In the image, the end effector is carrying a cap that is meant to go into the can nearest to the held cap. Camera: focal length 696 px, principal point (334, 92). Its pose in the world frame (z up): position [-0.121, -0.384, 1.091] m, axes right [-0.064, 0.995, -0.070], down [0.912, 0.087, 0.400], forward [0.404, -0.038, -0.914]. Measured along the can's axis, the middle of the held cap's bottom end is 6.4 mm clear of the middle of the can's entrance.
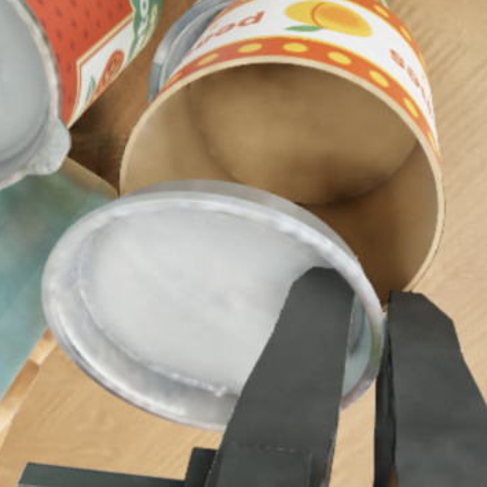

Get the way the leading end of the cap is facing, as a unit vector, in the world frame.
[-0.15, 0.02, -0.99]
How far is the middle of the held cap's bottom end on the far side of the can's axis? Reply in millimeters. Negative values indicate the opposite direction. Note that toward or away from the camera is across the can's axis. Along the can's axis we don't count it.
19.4
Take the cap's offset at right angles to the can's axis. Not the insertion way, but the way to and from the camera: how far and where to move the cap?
19.4 mm closer to the camera
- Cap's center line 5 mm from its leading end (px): (217, 314)
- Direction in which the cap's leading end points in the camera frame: [0.10, -0.53, 0.84]
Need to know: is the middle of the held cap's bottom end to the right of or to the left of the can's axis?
Left
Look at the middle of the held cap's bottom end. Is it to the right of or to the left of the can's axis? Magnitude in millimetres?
6.2 mm left
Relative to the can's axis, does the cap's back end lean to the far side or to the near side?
Far side
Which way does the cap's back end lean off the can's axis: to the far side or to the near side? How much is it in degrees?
9° to the far side
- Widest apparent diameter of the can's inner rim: 315 px
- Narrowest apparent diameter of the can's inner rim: 264 px
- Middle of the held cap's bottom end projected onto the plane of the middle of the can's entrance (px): (229, 274)
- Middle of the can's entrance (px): (280, 208)
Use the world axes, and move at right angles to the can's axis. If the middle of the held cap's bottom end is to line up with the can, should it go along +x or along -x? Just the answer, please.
-x
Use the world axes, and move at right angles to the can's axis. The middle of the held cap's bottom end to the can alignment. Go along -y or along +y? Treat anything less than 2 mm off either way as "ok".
+y
